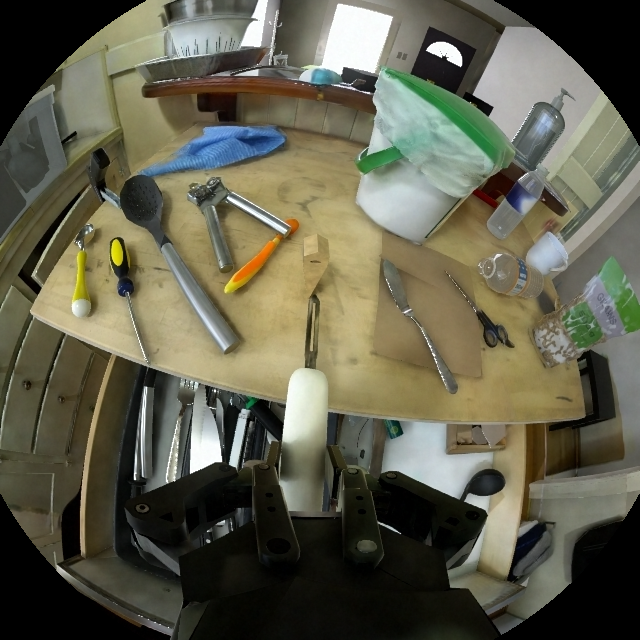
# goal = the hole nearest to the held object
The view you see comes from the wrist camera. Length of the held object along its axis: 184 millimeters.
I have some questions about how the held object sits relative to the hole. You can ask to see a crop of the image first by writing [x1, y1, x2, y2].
[260, 230, 360, 330]
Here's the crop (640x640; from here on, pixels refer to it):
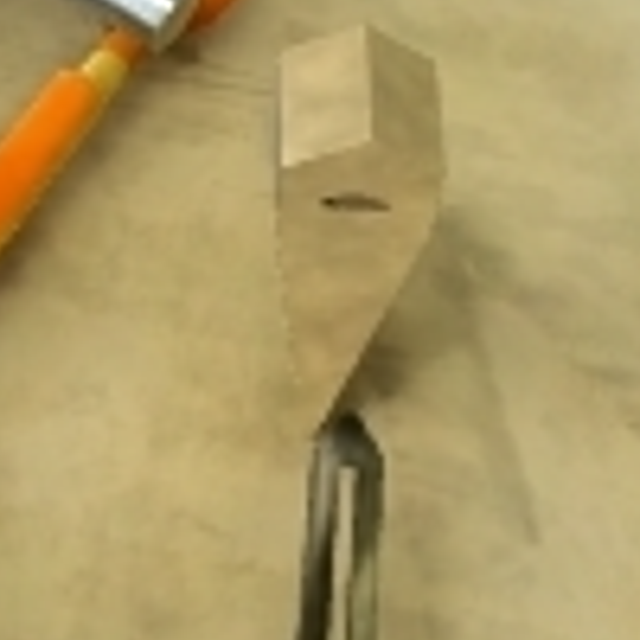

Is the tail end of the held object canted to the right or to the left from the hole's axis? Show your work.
Leading end at (352, 412)
30 mm back along its center line: (335, 602)
If it were straight, that would be at (360, 611)
The difference has a component of 24.2 px to the left
At about 7.94 px/mm, that's 24.2 / 7.94 = 3.0 mm
Its tail end leans asin(3.0 / 30) = 6° that way, so its leading end points to the right
Final answer: left

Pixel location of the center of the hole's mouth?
(358, 202)

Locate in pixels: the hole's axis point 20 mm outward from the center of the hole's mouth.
(363, 312)

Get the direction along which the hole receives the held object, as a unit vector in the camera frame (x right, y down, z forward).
[-0.04, -0.89, 0.46]

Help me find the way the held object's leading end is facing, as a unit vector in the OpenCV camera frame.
[0.06, -0.85, 0.52]

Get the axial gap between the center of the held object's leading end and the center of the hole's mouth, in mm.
33.4 mm

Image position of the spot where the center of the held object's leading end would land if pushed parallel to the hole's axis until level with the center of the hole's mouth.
(344, 222)
